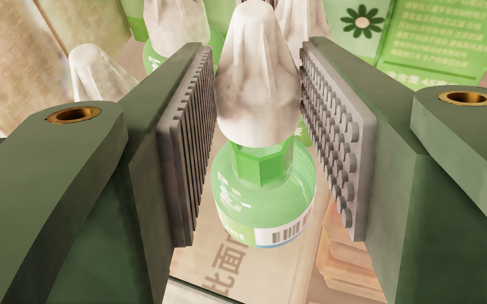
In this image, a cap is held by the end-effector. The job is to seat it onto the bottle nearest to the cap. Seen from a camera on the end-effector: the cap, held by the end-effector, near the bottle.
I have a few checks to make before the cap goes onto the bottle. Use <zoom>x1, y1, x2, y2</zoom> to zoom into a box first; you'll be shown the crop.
<zoom>120, 0, 390, 270</zoom>
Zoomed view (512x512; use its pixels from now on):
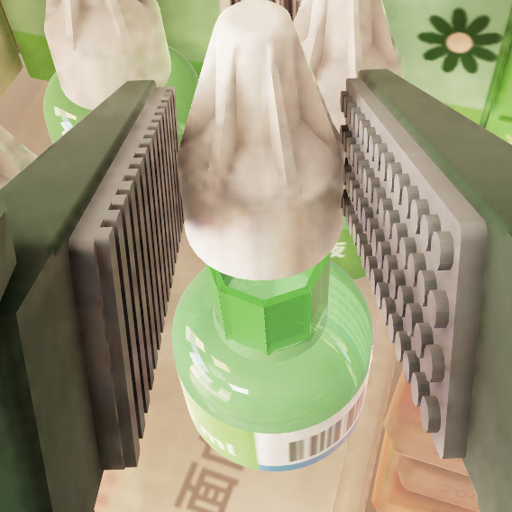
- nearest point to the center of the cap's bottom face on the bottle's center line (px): (266, 245)
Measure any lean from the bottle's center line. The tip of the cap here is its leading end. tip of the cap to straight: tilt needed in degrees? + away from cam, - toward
+4.7°
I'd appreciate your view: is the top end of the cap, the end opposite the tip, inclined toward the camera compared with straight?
No
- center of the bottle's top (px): (266, 253)
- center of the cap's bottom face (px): (263, 219)
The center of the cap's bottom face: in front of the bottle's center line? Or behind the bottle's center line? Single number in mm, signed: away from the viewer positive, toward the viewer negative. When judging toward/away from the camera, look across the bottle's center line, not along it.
5.4
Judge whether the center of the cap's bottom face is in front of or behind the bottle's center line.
behind
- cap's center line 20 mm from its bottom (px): (259, 129)
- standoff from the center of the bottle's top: 2.4 mm
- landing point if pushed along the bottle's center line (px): (263, 228)
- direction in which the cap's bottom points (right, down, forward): [0.06, 0.61, 0.79]
